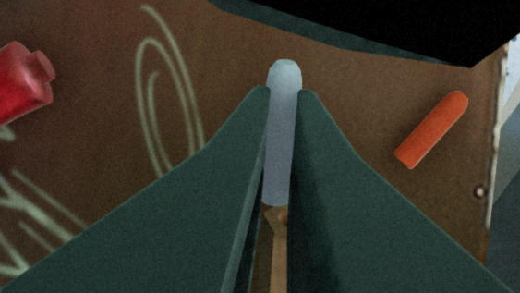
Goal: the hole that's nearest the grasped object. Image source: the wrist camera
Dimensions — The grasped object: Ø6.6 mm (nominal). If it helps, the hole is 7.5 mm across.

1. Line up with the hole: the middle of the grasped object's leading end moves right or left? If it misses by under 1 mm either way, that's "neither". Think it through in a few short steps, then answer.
Leading end at (275, 199), hole at (296, 218)
Gap along the axis ≈ 8.3 mm
Pushed straight in, it lands at (272, 234)
Its miss has a component of 21.9 px left
Scale that way ≈ 4.9 px/mm
Offset = 21.9 / 4.9 = 4.5 mm
=> right
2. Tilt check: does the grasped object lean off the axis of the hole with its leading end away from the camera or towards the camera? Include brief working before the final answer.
Leading end at (275, 199)
20 mm back along its center line: (282, 102)
If it were straight, that would be at (282, 108)
The difference has a component of 6.1 px away from the camera
At about 2.42 px/mm, that's 6.1 / 2.42 = 2.5 mm
Its tail end leans asin(2.5 / 20) = 7° that way, so its leading end points towards the camera
=> towards
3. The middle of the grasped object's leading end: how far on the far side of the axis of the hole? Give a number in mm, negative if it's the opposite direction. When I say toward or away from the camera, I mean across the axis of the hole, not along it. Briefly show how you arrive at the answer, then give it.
Leading end at (275, 199), hole at (296, 218)
Gap along the axis ≈ 8.3 mm
Pushed straight in, it lands at (272, 234)
Its miss has a component of 18.4 px towards the camera
Scale that way ≈ 3.0 px/mm
Offset = 18.4 / 3.0 = 6.1 mm
=> -6.1
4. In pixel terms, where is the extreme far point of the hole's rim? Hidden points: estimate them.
(296, 207)
